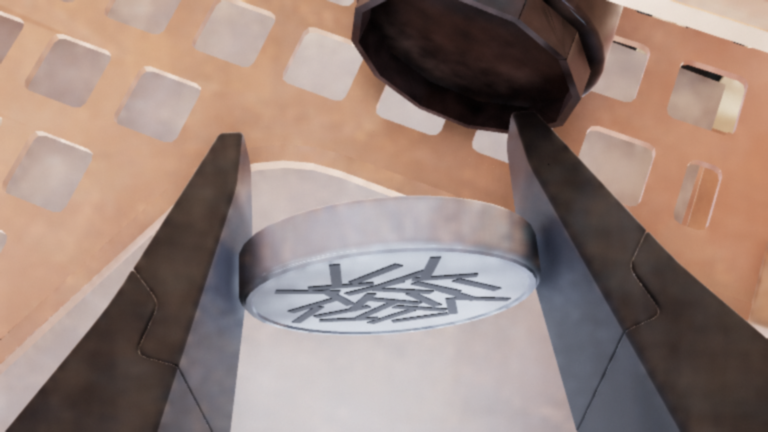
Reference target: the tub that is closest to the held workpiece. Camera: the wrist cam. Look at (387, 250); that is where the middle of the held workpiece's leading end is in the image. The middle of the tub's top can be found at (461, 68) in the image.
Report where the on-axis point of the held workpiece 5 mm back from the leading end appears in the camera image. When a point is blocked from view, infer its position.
(389, 279)
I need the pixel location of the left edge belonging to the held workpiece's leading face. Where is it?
(238, 254)
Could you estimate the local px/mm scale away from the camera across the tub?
2.9
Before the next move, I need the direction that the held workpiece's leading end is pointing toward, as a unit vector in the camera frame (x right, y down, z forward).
[-0.07, -0.93, 0.36]
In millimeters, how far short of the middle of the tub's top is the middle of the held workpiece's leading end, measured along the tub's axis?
35.0 mm
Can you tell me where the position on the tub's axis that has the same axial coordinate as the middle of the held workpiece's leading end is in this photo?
(387, 245)
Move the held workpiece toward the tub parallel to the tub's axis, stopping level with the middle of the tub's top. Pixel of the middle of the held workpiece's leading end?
(460, 75)
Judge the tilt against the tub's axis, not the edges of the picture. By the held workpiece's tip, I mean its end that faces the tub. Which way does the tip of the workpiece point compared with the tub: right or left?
Left
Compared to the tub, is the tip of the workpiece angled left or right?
Left.
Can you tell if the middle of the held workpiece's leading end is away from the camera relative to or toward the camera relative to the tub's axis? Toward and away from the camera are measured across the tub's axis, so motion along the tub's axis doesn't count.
Away
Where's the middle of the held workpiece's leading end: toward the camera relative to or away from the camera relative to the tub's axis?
Away
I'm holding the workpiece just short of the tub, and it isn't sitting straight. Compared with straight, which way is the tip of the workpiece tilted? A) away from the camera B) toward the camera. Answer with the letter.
A
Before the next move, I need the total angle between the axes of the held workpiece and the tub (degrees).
26°
